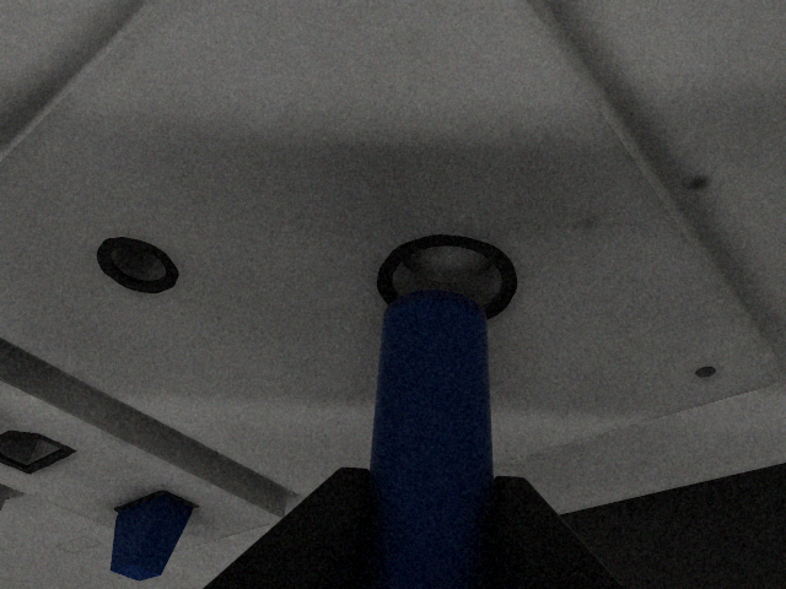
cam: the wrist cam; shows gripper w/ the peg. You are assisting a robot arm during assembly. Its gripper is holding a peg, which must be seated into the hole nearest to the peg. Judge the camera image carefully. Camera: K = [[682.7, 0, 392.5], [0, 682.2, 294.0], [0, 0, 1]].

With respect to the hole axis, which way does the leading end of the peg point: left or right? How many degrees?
left, 1°

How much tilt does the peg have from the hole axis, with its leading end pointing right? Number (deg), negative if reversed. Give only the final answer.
-1

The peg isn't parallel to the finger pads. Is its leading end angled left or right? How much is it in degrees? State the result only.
left, 1°

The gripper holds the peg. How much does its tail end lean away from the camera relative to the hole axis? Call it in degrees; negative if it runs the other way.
0

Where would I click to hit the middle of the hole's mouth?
(446, 284)

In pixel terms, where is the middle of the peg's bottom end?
(434, 320)

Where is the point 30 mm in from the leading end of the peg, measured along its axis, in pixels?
(429, 509)

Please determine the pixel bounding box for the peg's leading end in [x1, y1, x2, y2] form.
[382, 286, 487, 351]

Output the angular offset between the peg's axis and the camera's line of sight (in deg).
52°

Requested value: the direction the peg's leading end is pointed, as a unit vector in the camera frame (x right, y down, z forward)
[0.06, -0.76, 0.64]

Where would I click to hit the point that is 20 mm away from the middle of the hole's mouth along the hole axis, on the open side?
(443, 392)

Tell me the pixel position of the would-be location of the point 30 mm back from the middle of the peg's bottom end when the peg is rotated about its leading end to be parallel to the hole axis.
(426, 508)

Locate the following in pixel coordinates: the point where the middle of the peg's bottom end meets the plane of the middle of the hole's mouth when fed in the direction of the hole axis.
(435, 291)

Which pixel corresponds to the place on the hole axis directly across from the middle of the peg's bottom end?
(445, 314)
